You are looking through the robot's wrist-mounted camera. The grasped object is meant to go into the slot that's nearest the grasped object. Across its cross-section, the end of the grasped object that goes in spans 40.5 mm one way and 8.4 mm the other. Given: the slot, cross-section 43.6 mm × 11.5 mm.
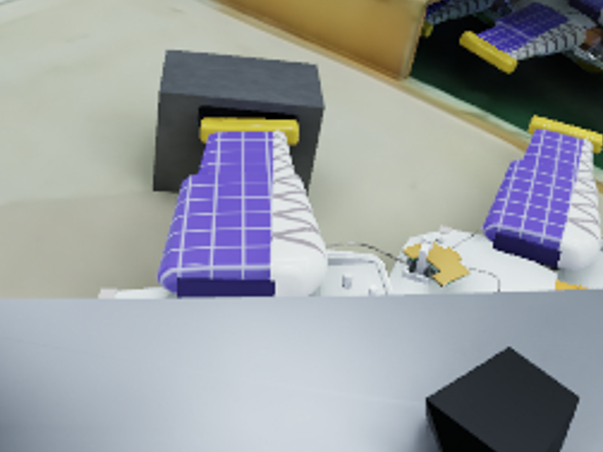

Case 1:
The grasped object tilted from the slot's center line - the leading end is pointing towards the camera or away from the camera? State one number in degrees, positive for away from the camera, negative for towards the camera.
7
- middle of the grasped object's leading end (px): [249, 126]
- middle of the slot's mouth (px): [248, 121]
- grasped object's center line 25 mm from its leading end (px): [249, 151]
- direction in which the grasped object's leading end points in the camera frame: [0.00, -0.50, 0.86]
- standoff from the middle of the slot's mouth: 2.9 mm
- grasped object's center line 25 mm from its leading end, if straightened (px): [249, 158]
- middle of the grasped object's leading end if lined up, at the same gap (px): [248, 125]
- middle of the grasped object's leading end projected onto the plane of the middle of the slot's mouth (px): [249, 123]
